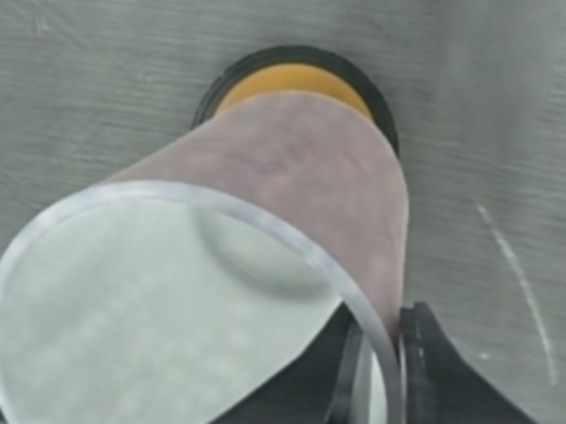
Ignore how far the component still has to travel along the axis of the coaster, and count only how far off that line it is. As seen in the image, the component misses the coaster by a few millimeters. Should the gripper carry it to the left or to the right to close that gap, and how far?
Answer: To the left, 15.6 mm
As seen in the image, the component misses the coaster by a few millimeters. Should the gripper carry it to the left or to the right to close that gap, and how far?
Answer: To the left, 15.6 mm
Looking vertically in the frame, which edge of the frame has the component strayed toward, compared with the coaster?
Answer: The bottom edge
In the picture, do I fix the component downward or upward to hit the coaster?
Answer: Fix it upward in the picture.
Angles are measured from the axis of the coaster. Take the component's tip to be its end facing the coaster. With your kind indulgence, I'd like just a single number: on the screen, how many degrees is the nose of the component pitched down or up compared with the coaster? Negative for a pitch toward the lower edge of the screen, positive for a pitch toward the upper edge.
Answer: +13°
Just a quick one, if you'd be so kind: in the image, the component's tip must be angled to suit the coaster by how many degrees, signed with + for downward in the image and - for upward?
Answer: +13°
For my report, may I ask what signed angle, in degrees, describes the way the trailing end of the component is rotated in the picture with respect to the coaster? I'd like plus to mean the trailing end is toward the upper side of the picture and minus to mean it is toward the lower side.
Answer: -13°
